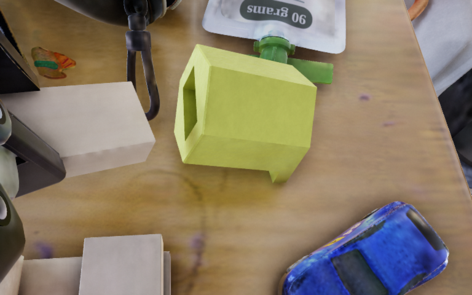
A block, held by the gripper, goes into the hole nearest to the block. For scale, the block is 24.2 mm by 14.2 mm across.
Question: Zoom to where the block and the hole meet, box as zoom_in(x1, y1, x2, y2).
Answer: zoom_in(50, 10, 310, 270)
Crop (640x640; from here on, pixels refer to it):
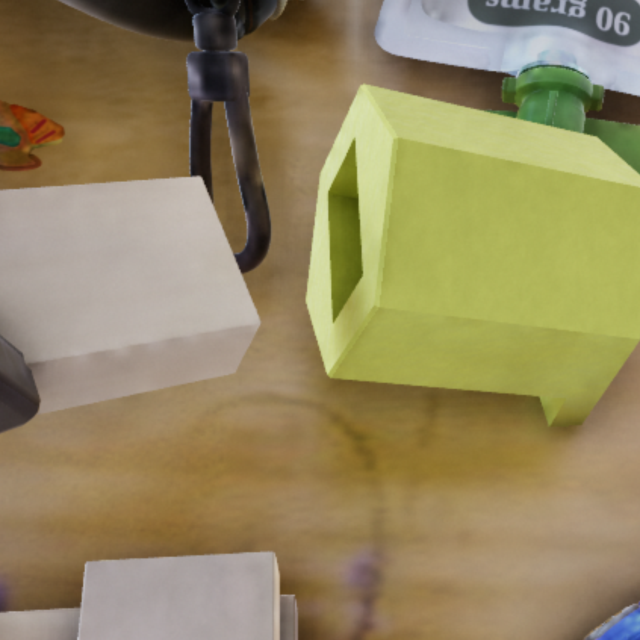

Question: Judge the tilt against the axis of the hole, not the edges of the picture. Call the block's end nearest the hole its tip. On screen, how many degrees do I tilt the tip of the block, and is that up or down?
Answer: 14°, down

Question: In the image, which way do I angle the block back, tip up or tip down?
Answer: Tip down

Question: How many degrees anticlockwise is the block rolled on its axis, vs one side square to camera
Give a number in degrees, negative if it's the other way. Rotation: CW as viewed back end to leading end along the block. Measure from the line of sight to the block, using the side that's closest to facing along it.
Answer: 31
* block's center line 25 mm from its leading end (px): (25, 302)
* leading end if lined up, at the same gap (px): (220, 211)
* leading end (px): (218, 275)
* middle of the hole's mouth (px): (343, 230)

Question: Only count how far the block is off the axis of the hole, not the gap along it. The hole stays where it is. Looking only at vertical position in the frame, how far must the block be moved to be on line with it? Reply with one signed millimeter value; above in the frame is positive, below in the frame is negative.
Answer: +9.1 mm
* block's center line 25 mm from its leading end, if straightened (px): (20, 250)

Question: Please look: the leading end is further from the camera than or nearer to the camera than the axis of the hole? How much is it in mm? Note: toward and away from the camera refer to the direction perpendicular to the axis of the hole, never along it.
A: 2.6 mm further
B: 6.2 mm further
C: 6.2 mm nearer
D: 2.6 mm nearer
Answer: C

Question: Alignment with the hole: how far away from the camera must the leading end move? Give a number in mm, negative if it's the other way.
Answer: 6.2
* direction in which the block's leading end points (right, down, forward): [0.80, -0.17, 0.58]
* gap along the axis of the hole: 18.6 mm

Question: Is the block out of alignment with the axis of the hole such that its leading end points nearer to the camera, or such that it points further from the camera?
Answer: further

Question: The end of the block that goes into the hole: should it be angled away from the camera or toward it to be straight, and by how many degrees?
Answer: Toward the camera, 14°
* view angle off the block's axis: 69°
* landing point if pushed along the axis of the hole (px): (346, 292)
